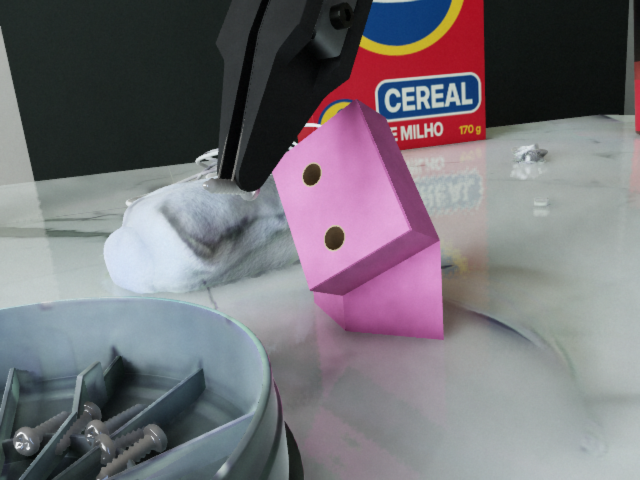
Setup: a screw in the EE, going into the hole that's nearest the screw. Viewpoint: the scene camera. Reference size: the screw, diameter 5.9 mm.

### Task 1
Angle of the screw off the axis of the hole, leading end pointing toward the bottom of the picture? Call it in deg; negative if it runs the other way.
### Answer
-11.2
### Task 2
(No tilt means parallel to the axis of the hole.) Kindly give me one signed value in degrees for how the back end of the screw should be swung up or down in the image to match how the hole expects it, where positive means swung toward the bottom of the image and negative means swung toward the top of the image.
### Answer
-11.2°
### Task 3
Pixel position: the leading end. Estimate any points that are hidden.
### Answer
[253, 188]
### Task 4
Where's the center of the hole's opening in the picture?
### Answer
[334, 238]
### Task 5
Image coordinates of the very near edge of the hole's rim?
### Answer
[343, 241]
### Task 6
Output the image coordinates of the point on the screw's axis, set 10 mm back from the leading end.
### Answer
[221, 186]
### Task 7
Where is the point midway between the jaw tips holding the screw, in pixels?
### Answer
[229, 194]
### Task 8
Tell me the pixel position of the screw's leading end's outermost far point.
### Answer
[245, 185]
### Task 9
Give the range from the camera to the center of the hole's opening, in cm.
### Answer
16.0 cm
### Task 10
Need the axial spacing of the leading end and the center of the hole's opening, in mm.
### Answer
34.5
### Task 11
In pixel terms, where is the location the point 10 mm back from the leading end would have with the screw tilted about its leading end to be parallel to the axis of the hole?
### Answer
[222, 177]
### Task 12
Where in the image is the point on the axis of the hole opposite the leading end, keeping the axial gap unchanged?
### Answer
[248, 213]
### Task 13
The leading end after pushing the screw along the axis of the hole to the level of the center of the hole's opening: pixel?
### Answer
[338, 216]
